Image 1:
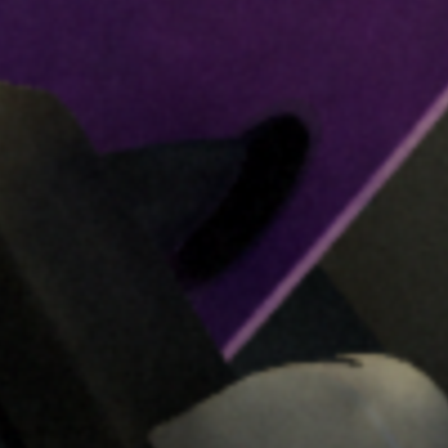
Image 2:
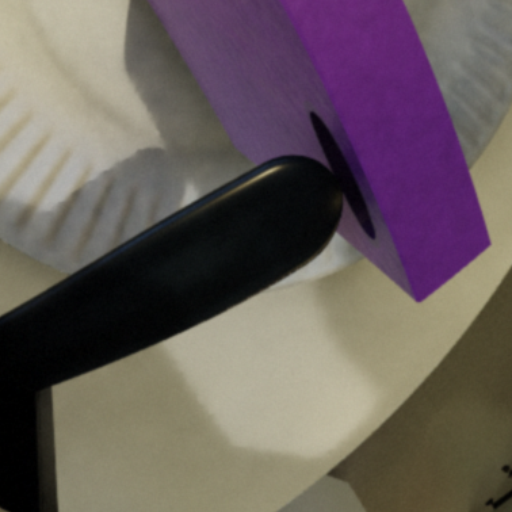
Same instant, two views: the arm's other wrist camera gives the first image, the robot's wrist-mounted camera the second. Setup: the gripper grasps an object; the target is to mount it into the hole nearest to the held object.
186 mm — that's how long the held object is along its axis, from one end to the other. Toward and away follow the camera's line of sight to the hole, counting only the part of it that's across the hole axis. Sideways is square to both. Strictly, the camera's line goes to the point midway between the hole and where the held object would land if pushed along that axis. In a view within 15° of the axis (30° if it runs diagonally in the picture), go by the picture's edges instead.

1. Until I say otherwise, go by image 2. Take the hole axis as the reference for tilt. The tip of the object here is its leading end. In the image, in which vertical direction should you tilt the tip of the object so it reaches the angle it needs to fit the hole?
Up
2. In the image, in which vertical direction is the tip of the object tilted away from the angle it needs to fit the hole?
Down
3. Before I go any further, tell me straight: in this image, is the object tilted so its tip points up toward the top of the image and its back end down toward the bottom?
No
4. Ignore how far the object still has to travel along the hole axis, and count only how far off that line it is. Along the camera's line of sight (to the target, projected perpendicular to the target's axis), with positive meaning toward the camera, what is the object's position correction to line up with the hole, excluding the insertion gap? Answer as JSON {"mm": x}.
{"mm": 1.9}
